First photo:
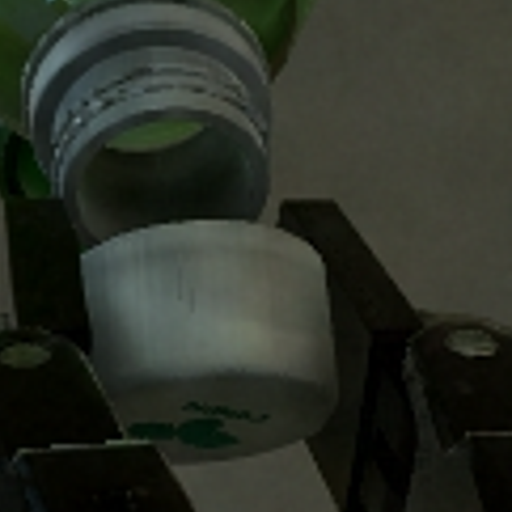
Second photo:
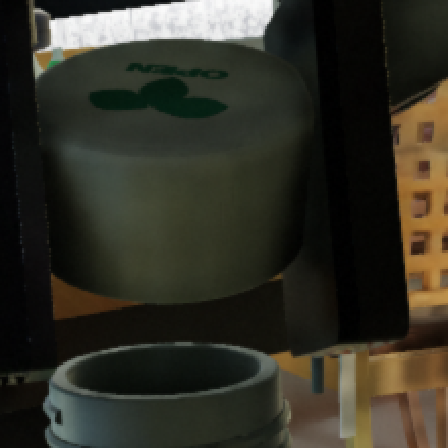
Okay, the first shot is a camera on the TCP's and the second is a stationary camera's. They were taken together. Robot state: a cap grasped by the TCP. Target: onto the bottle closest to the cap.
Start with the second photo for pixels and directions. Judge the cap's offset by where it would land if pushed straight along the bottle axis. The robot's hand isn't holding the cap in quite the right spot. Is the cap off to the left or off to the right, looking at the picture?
It's off to the right.
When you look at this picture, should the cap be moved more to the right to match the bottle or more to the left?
left
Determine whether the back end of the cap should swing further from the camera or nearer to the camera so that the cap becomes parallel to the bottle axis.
further
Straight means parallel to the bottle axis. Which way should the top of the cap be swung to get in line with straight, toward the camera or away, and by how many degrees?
Away from the camera, 22°
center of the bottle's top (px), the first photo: (166, 193)
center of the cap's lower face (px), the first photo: (191, 278)
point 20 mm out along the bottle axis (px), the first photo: (187, 310)
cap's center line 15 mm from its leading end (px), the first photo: (201, 405)
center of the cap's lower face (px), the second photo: (163, 234)
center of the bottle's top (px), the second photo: (162, 369)
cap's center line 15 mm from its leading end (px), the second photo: (164, 108)
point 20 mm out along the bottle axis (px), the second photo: (151, 190)
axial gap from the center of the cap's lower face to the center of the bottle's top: 15.0 mm
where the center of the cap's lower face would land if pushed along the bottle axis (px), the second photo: (170, 367)
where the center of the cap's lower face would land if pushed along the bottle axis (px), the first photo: (174, 191)
